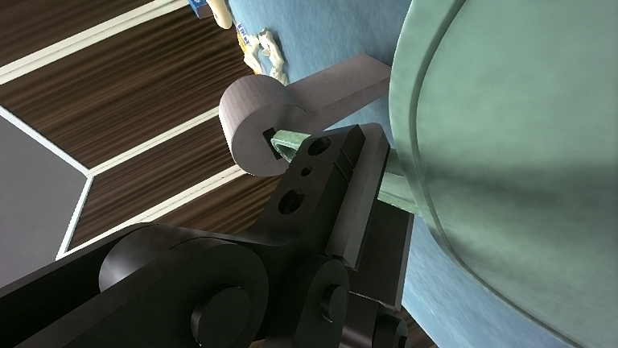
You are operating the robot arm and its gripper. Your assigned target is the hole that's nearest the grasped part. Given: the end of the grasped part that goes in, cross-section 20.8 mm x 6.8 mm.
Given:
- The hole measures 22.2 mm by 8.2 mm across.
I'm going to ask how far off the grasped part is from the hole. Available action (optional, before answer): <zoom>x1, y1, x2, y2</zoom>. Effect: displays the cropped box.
<zoom>220, 100, 320, 200</zoom>
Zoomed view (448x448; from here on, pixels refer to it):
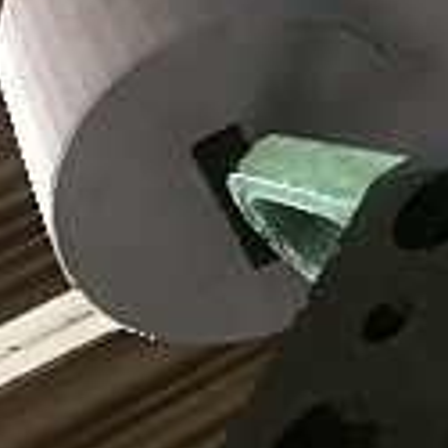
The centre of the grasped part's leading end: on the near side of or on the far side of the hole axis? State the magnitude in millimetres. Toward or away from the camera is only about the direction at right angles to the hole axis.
near side, 1 mm
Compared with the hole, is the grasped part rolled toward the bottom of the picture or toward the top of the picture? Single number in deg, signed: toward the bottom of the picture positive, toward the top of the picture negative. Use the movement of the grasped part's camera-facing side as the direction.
9
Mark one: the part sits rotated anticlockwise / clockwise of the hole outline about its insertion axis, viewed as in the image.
anticlockwise
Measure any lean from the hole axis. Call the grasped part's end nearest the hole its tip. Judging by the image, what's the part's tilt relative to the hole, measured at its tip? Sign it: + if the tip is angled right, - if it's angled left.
-20°
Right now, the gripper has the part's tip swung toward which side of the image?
Left
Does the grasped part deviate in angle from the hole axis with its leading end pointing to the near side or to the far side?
far side
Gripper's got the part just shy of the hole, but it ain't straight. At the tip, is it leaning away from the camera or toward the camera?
Away
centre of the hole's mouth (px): (252, 198)
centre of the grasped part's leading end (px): (268, 205)
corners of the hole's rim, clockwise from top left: (186, 147), (249, 115), (309, 243), (254, 272)
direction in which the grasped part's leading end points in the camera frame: [-0.59, -0.24, 0.77]
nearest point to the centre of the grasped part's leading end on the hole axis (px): (262, 216)
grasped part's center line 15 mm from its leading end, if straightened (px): (313, 282)
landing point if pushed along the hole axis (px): (258, 188)
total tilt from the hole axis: 26°
